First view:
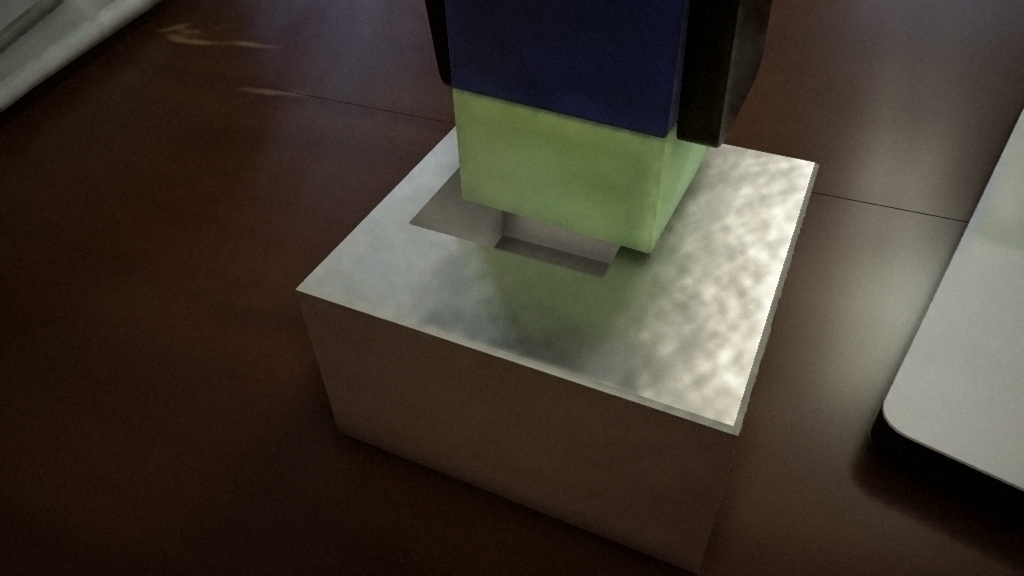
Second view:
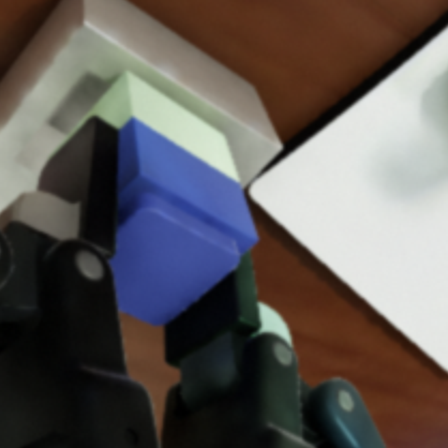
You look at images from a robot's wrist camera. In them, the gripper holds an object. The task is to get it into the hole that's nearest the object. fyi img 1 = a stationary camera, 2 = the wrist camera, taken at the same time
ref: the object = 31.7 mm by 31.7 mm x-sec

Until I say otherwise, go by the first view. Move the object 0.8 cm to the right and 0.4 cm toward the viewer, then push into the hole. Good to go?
Not yet. That move goes the wrong way. Twist the object 2.0 degrees anticlockwise, as seen from its back end. Shift the object 0.8 cm to the left and 0.4 cm toward the viewer. Then slide it straight in.
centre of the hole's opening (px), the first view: x=543, y=191
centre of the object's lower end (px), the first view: x=591, y=171
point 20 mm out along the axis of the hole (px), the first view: x=543, y=79
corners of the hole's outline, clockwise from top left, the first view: x=497, y=124, x=667, y=161, x=602, y=277, x=407, y=223
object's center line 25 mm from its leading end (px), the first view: x=599, y=26
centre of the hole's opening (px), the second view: x=101, y=148
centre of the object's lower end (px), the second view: x=136, y=146
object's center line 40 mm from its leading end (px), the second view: x=151, y=259
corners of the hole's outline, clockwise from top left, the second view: x=86, y=68, x=192, y=133, x=115, y=216, x=12, y=160
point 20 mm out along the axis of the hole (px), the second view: x=105, y=197
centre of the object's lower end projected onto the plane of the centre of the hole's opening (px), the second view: x=135, y=142
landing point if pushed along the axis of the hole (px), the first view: x=590, y=179
